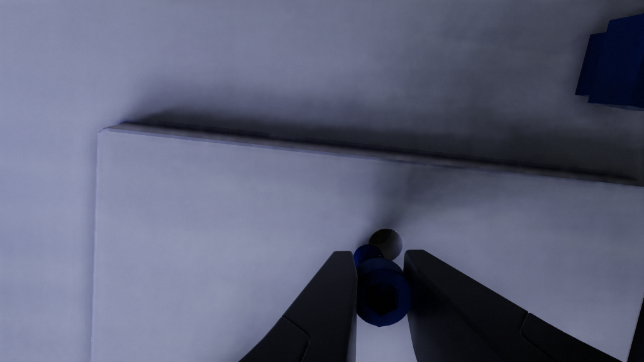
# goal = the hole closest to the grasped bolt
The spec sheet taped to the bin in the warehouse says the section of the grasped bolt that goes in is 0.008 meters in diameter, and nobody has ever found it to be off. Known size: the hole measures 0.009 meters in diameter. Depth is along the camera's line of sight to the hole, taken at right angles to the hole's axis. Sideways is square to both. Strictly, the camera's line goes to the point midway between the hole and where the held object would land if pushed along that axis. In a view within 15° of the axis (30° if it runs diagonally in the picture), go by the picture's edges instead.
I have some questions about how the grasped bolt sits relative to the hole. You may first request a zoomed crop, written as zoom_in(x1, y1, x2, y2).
zoom_in(310, 190, 430, 310)
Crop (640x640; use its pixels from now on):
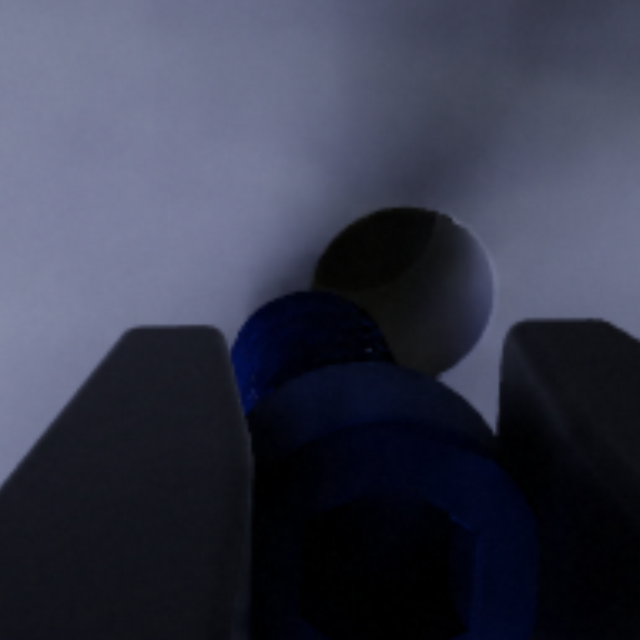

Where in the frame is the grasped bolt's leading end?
[307, 367]

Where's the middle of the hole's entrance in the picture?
[402, 296]

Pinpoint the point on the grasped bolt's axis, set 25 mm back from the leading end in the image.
[374, 544]

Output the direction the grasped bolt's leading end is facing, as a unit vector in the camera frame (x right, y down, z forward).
[-0.01, -0.12, 0.99]

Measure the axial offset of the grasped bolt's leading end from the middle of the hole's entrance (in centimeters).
0.1 cm

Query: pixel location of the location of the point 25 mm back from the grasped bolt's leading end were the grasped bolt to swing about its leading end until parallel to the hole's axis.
[402, 588]

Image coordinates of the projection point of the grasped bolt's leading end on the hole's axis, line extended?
[405, 300]

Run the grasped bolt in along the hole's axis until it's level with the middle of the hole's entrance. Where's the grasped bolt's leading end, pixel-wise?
[305, 362]

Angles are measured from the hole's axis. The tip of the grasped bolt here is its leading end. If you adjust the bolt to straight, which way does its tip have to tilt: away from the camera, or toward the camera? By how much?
Toward the camera, 5.0 degrees

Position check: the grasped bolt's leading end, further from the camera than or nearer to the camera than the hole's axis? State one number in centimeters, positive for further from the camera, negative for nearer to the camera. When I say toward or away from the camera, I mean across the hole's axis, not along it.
+0.1

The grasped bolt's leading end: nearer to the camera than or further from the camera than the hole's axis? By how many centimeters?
further, 0.1 cm
